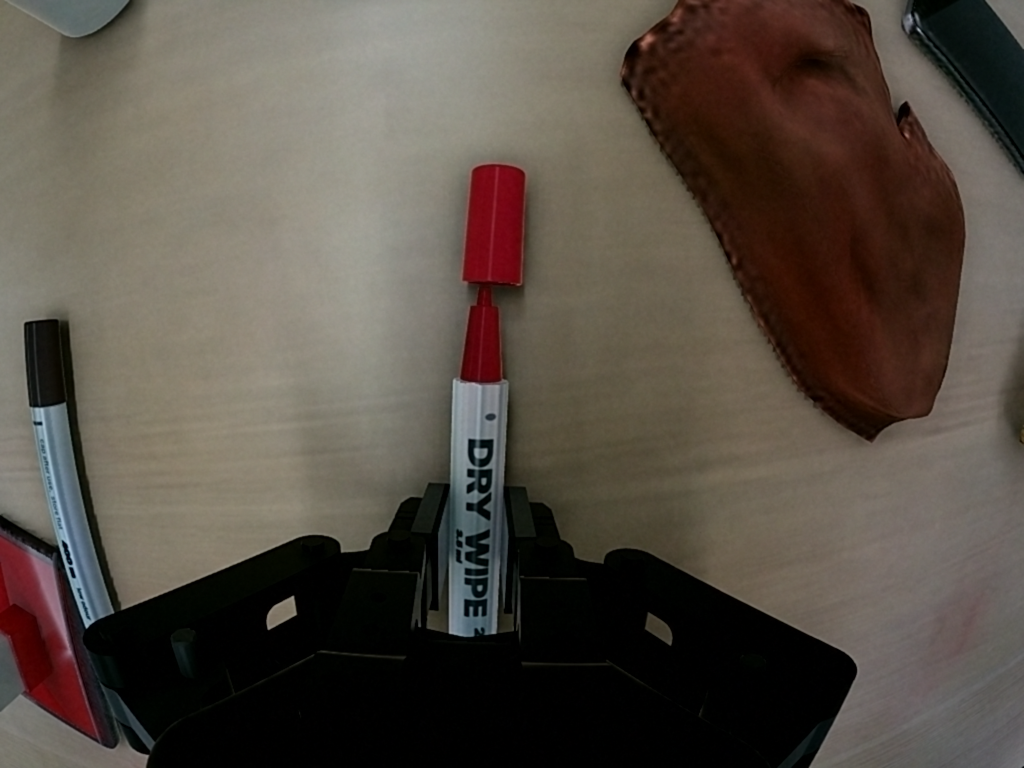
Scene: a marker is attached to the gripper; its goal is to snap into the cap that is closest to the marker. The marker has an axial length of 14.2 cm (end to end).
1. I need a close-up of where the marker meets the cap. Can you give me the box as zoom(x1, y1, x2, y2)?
zoom(410, 240, 550, 380)
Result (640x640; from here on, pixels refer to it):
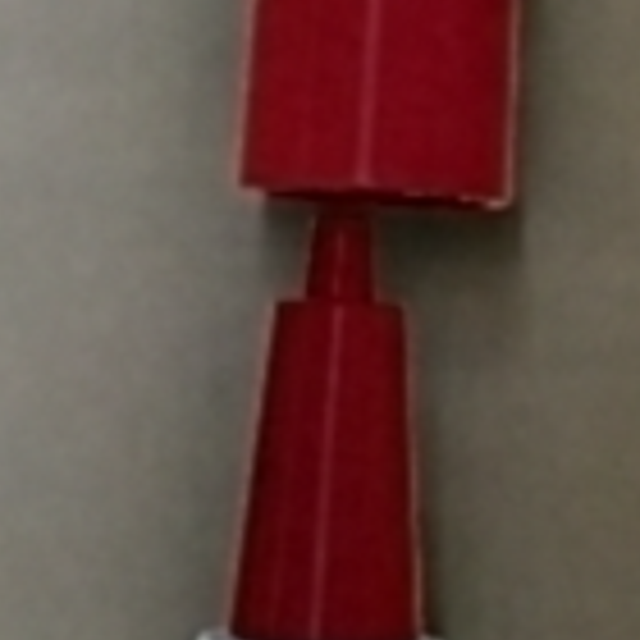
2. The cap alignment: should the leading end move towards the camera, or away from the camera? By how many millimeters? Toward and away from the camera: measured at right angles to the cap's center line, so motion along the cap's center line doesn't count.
Can't tell exactly from this view: somewhere between 16 mm towards and 9 mm away. I'd look again from closer, or from another side.
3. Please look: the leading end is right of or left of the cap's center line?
left
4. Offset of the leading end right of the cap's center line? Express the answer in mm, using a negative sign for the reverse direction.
-2
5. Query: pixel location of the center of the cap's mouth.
(372, 197)
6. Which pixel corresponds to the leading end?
(343, 217)
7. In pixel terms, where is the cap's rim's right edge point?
(490, 204)
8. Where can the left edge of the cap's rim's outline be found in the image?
(255, 191)
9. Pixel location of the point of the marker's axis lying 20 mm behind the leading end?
(328, 547)
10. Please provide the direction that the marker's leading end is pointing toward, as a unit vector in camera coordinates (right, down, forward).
[0.05, -0.99, -0.14]
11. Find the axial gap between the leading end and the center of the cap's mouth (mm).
1 mm
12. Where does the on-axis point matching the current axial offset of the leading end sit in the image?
(371, 220)
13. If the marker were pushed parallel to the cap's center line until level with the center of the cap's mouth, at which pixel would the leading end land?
(344, 194)
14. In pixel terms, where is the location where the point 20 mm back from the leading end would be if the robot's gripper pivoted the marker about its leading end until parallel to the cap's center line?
(325, 547)
